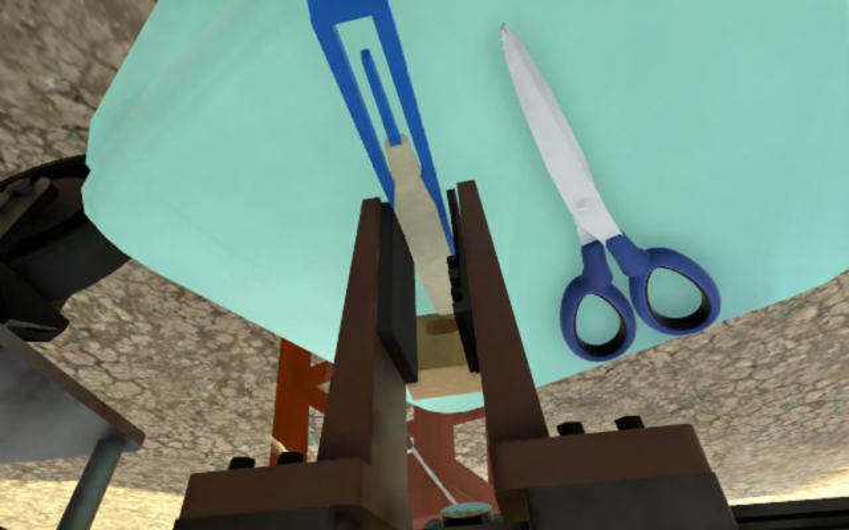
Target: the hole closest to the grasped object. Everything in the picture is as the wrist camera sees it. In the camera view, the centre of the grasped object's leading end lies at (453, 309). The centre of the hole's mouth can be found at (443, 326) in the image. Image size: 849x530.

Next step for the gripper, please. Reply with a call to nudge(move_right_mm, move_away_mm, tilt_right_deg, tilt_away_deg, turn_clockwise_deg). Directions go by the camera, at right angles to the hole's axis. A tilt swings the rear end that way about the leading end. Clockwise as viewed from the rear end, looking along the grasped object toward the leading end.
nudge(-4.6, -5.4, 5, 5, 0)
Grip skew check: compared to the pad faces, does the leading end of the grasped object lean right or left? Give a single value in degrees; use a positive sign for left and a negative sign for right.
0
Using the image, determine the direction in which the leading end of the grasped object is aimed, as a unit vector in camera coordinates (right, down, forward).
[0.18, 0.43, 0.88]
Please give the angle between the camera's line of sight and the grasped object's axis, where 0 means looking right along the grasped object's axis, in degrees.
21°
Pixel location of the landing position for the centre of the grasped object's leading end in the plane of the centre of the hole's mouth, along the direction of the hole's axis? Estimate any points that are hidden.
(453, 312)
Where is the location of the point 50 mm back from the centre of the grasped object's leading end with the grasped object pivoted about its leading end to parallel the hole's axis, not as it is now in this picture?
(446, 233)
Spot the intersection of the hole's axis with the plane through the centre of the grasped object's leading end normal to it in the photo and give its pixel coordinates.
(442, 323)
